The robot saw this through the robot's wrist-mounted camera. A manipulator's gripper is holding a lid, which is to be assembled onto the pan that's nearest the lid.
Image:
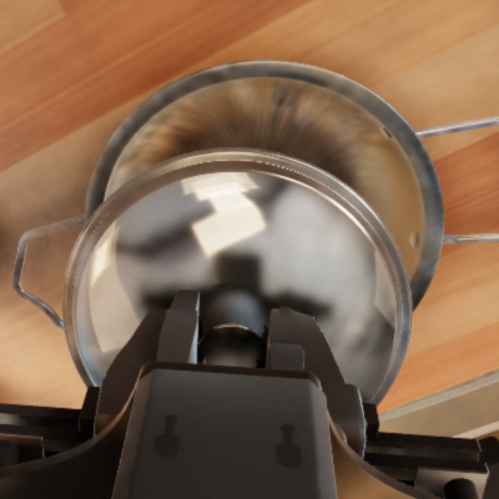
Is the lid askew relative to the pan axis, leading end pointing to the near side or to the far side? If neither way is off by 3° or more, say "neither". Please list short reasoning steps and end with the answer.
If it were straight, the lid would be seen about 32° from end-on
It's seen about 24° from end-on
Its tail end leans 32 - 24 = 8° to the near side, so its leading end points to the far side
Final answer: Far side
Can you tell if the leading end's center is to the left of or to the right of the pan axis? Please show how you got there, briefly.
Leading end at (233, 316), pan at (259, 237)
Gap along the axis ≈ 16.6 mm
Pushed straight on, it lands at (235, 285)
Its miss has a component of 22.4 px left
Scale that way ≈ 3.64 px/mm
Offset = 22.4 / 3.64 = 6.2 mm
Final answer: Left
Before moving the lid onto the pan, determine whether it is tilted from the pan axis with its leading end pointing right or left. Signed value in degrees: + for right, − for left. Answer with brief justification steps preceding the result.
Leading end at (233, 316)
20 mm back along its center line: (231, 350)
If it were straight, that would be at (230, 360)
The difference has a component of 0.5 px right
At about 4.18 px/mm, that's 0.5 / 4.18 = 0.1 mm
Its tail end leans asin(0.1 / 20) = 0° that way
Final answer: 0
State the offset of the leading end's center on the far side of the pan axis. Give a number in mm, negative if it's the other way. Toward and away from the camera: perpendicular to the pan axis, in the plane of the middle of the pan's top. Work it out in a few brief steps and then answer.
Leading end at (233, 316), pan at (259, 237)
Gap along the axis ≈ 16.6 mm
Pushed straight on, it lands at (235, 285)
Its miss has a component of 48.1 px to the far side
Scale that way ≈ 3.2 px/mm
Offset = 48.1 / 3.2 = 15.0 mm
Final answer: 15.0
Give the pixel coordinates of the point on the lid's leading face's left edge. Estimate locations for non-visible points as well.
(63, 308)
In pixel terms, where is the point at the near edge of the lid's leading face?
(238, 146)
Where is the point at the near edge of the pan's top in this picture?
(267, 59)
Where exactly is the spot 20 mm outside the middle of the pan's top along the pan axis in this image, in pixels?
(258, 273)
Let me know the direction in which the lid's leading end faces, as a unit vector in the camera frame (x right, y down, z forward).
[0.11, -0.33, 0.94]
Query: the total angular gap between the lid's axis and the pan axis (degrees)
8
